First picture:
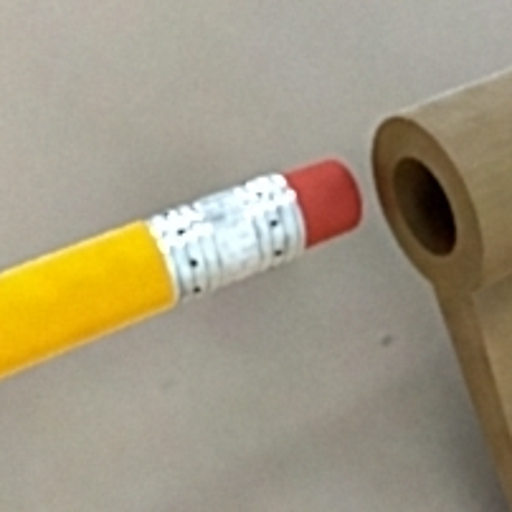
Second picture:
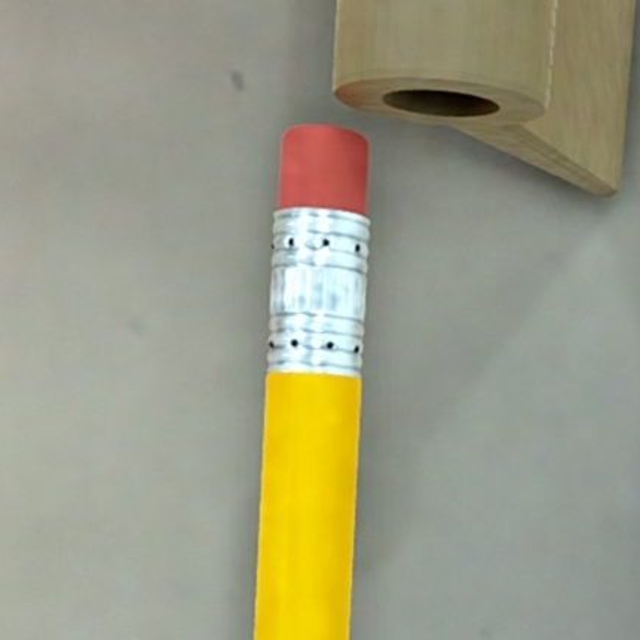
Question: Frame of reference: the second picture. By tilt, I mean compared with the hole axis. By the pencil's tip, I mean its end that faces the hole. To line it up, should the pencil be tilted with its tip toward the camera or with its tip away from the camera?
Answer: Tilt it 5° with its tip toward the camera.
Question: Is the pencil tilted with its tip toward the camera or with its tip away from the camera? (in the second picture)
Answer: It's tilted 5° with its tip away from the camera.
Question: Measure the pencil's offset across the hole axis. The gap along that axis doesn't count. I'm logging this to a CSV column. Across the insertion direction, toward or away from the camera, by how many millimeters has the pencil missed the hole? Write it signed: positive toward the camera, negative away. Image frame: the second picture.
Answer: -2.8
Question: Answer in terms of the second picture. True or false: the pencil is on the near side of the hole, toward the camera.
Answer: False
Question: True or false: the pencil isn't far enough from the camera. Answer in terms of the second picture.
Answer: False
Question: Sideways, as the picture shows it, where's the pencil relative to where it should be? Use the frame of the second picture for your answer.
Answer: Too far left
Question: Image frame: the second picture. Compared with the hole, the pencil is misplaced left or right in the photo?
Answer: Left
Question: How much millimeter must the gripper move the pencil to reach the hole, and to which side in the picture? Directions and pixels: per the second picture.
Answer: 8.4 mm to the right
